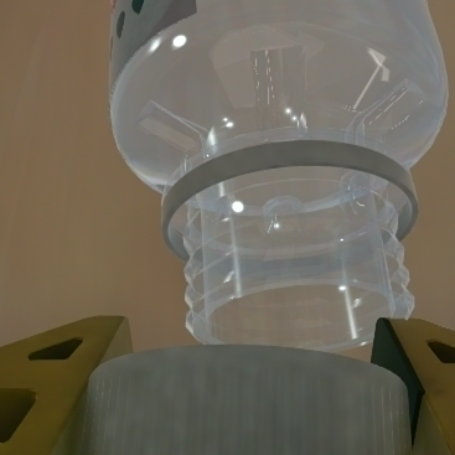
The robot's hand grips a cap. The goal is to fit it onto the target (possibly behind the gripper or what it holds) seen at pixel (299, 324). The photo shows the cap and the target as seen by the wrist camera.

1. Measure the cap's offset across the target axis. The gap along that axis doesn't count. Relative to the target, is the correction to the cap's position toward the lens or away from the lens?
Away from the lens
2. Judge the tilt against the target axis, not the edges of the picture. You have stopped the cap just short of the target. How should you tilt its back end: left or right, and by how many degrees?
Right, 5°
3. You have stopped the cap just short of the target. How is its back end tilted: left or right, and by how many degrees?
Left, 5°
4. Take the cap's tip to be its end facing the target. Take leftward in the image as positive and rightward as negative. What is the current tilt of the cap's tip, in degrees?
-5°
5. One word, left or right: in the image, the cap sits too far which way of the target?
left
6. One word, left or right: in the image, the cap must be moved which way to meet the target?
right
